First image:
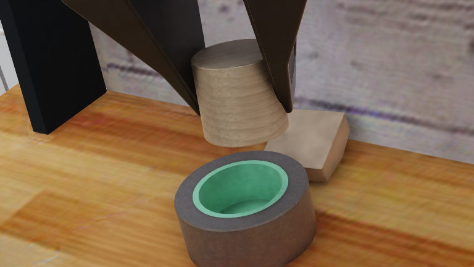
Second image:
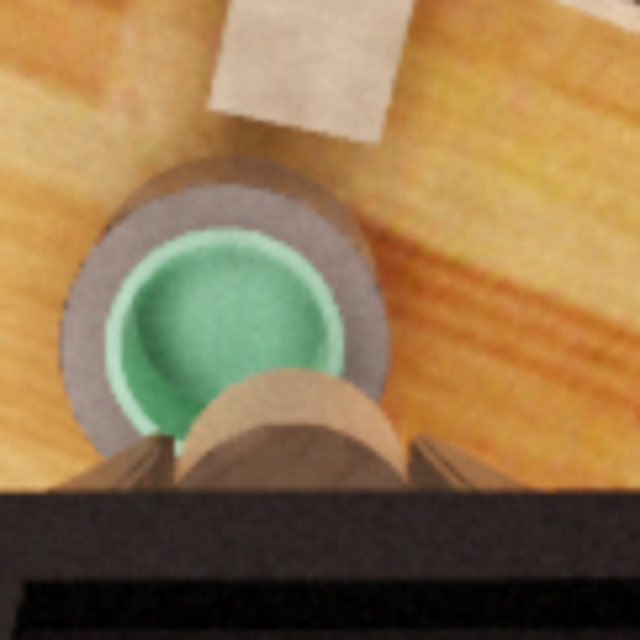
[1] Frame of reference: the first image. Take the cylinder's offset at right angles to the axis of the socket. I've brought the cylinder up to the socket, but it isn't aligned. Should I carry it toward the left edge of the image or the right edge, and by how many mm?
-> The left edge, 7.3 mm

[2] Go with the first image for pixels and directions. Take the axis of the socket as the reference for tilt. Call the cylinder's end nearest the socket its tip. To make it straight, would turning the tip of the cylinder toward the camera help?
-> No

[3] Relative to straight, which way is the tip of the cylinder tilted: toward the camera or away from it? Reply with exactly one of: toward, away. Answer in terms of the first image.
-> toward

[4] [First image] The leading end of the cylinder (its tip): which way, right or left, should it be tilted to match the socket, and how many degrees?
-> Right, 3°

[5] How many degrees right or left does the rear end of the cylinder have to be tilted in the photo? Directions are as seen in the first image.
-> 3° left.

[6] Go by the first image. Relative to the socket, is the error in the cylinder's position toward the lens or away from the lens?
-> Toward the lens

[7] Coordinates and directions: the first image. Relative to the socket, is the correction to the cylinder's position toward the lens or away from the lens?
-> Away from the lens

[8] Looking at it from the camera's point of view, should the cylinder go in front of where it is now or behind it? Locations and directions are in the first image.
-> behind
